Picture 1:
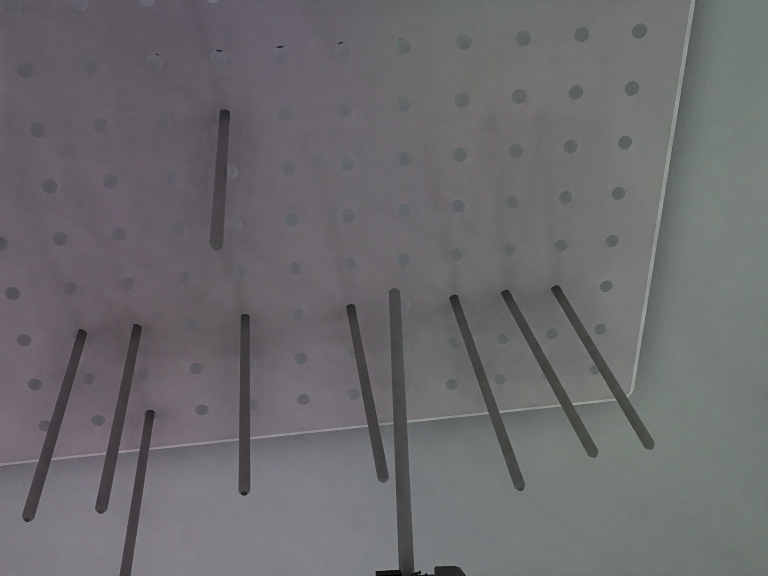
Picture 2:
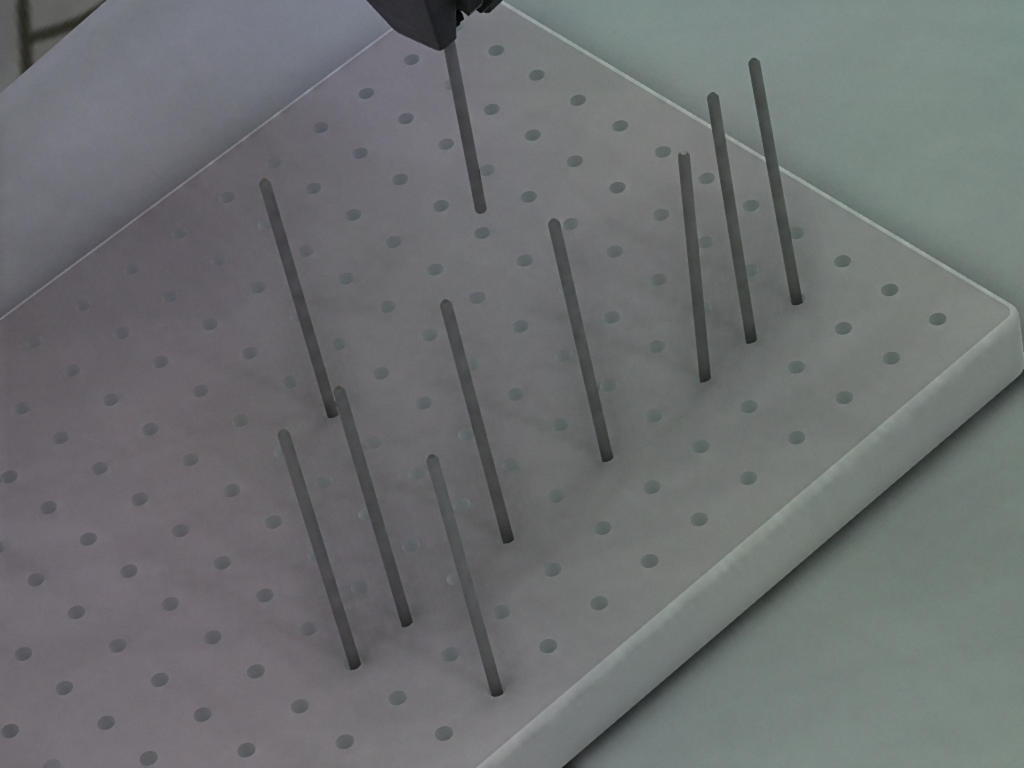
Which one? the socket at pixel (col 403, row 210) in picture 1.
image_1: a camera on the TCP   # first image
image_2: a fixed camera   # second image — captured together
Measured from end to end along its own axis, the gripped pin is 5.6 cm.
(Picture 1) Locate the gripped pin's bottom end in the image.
(394, 290)
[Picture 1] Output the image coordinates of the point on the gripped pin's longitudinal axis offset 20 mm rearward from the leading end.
(399, 396)
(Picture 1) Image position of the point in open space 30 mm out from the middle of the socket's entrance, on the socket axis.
(433, 294)
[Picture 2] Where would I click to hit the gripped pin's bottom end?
(481, 211)
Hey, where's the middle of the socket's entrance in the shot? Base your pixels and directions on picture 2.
(564, 355)
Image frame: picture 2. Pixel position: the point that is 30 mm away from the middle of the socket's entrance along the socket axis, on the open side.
(530, 208)
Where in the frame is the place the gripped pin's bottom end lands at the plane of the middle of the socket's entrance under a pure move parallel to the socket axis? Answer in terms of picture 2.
(520, 371)
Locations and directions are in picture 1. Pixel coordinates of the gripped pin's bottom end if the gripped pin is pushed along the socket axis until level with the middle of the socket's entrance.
(368, 198)
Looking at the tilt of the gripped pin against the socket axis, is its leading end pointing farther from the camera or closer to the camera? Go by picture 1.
closer
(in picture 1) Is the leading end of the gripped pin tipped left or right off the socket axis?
right
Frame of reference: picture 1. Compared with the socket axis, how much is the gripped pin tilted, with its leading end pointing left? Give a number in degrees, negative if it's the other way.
-10
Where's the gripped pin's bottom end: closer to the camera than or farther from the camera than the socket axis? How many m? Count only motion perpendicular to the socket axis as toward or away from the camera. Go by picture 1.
0.004 m closer
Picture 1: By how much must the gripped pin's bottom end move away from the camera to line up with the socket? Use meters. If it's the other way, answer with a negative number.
0.004
